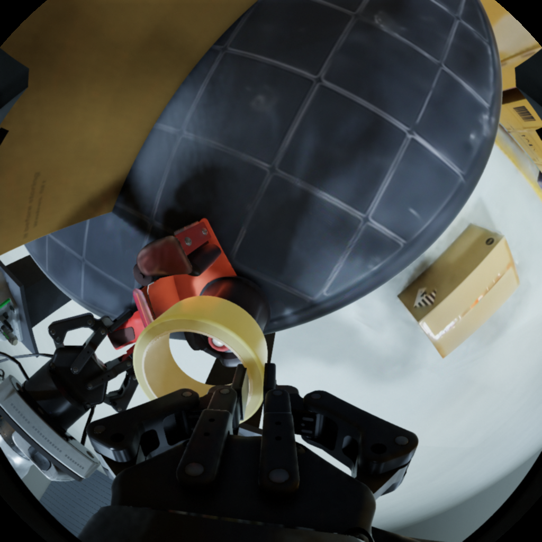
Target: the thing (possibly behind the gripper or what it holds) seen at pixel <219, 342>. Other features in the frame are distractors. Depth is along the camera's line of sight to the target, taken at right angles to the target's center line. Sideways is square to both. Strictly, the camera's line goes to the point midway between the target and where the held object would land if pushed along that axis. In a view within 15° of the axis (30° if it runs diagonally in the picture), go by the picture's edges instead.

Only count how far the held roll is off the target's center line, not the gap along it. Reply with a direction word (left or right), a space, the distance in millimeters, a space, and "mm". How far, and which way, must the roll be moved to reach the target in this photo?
right 4 mm

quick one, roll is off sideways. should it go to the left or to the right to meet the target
to the right

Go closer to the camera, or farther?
Closer.

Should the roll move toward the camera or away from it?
toward

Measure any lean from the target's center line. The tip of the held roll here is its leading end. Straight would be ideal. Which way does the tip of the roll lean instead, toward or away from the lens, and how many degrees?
Away from the lens, 13°

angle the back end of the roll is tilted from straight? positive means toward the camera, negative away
+13°

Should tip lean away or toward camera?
toward
